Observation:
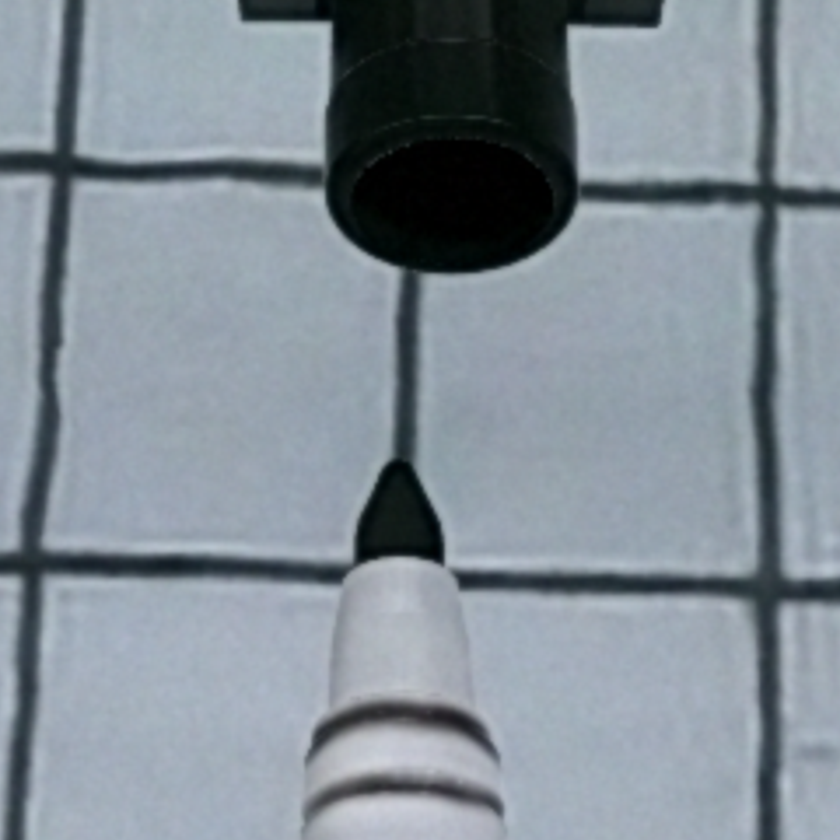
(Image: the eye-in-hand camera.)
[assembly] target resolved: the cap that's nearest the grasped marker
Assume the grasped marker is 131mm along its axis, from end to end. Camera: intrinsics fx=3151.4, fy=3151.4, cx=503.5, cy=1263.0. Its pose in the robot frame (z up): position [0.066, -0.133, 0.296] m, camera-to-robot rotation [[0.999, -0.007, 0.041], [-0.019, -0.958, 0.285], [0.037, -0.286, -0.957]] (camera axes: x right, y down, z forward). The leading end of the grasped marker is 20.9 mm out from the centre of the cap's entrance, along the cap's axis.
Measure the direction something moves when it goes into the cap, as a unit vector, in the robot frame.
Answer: [0.00, 1.00, -0.01]
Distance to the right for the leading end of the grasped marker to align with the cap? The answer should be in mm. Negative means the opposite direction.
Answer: 3.6
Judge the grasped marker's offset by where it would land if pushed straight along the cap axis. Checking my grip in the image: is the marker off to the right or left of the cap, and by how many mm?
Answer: Left, 3.6 mm
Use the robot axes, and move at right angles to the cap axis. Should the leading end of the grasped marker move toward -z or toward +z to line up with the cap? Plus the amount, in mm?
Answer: -z, 3.6 mm
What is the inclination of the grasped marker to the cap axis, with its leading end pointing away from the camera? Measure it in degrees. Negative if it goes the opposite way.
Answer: -1
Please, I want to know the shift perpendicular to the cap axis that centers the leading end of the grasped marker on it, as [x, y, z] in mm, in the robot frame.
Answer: [3.6, 0.0, -3.6]
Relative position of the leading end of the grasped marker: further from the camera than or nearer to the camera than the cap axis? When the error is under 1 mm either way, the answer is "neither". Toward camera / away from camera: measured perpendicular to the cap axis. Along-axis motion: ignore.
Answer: nearer
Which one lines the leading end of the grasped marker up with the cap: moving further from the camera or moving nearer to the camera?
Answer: further
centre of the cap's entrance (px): [452, 203]
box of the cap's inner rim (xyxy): [351, 139, 553, 264]
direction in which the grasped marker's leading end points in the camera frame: [-0.02, -0.96, 0.28]
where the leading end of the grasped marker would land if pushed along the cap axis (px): [394, 167]
